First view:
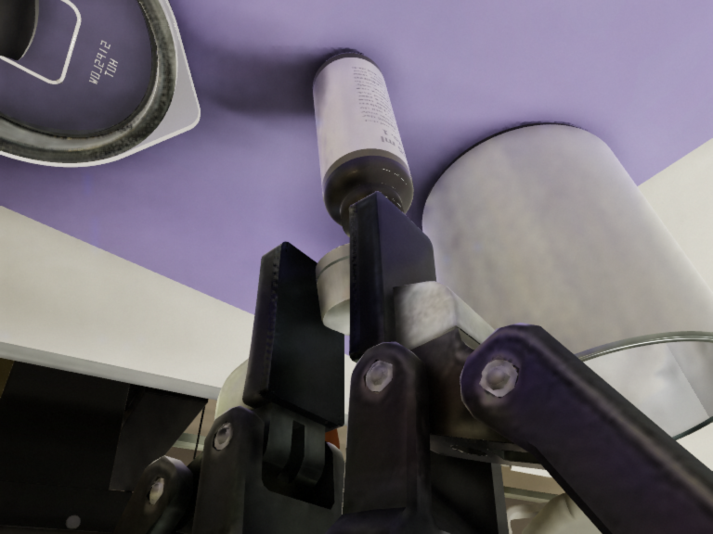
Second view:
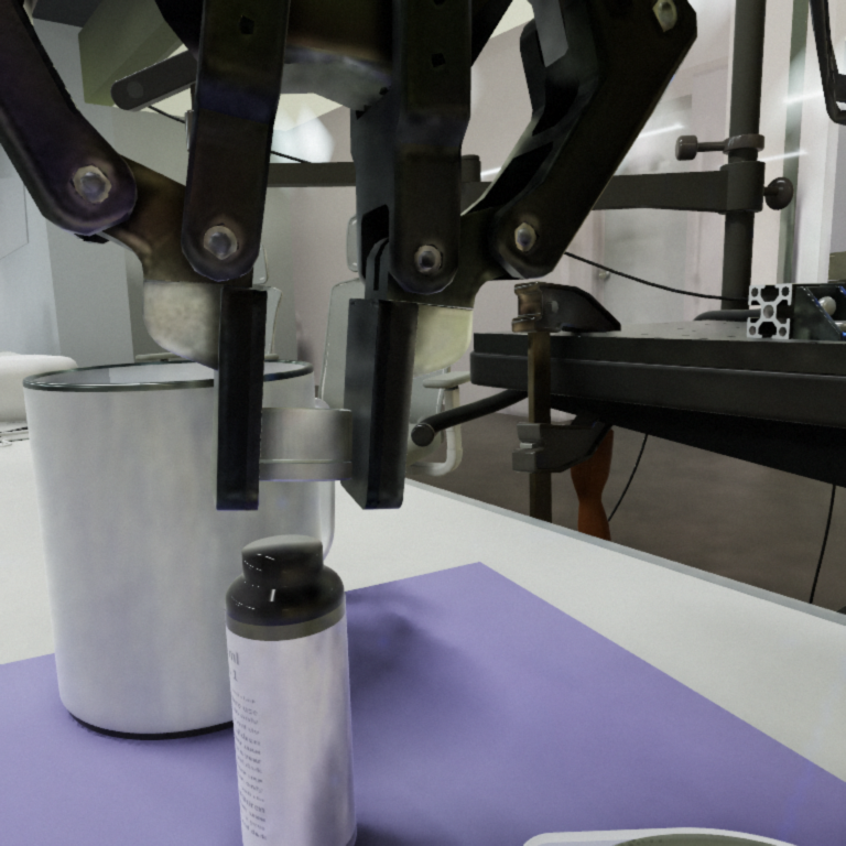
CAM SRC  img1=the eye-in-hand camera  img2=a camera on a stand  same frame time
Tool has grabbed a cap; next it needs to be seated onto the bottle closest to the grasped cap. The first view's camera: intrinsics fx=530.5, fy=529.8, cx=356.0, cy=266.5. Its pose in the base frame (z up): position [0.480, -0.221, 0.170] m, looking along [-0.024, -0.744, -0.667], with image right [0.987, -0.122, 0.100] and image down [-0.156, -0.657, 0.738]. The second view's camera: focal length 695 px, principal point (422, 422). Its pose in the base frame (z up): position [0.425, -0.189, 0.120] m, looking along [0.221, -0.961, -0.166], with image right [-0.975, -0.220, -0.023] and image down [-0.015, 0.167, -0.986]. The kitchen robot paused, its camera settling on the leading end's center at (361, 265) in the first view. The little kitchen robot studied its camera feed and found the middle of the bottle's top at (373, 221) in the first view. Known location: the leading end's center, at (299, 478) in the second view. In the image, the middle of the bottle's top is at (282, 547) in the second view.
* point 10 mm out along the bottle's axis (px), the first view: (378, 249)
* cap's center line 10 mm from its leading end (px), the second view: (300, 427)
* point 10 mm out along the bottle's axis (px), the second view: (279, 499)
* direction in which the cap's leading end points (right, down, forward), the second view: [-0.01, 1.00, -0.02]
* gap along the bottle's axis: 14.5 mm
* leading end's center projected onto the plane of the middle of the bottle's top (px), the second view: (303, 549)
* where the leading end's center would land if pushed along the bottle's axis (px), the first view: (355, 223)

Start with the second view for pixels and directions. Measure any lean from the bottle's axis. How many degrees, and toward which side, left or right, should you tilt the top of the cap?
3.8 degrees, left

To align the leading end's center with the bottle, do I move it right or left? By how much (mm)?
4.1 mm left

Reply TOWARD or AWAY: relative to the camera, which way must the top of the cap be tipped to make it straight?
TOWARD

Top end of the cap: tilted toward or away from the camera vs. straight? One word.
away

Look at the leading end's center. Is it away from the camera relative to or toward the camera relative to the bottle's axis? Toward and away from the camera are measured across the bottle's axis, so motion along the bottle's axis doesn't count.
toward

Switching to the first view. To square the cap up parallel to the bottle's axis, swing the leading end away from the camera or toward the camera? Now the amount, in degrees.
10.9° away
